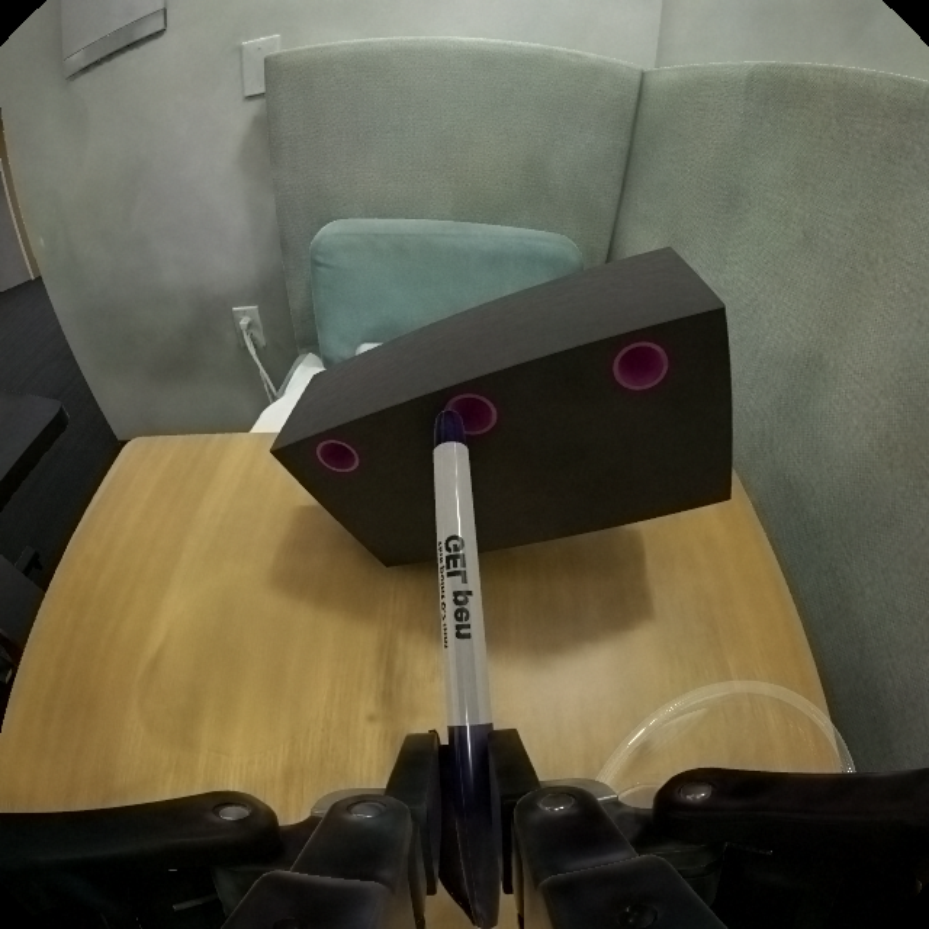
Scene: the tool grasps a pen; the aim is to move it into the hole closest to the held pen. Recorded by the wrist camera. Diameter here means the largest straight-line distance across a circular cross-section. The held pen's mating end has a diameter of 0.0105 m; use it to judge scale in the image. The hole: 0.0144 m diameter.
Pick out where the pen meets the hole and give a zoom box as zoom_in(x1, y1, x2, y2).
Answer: zoom_in(350, 320, 550, 520)
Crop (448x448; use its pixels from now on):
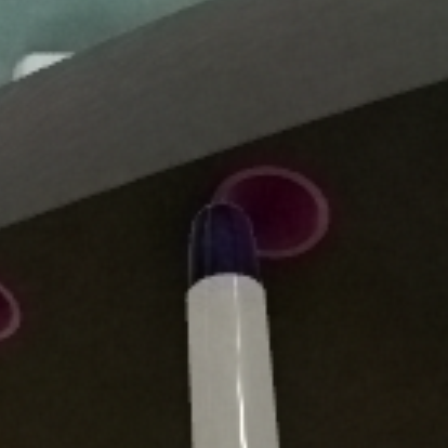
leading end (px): [220, 213]
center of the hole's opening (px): [269, 214]
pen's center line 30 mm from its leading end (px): [231, 399]
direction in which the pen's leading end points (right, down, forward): [-0.07, -0.84, 0.54]
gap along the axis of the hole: 0.2 cm
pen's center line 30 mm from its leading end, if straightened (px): [189, 371]
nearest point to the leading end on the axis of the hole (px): [268, 222]
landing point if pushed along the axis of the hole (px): [222, 205]

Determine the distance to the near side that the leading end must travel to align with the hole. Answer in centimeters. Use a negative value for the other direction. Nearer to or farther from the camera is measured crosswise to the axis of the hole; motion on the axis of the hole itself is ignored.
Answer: 0.0

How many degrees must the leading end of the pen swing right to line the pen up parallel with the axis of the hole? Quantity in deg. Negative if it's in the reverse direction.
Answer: 11

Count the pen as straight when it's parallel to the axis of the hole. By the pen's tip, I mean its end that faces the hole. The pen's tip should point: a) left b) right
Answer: b

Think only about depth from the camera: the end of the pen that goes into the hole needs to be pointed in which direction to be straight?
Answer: Away from the camera

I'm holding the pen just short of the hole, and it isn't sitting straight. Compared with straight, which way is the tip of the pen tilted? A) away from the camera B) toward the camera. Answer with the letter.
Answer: B
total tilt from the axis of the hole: 15°
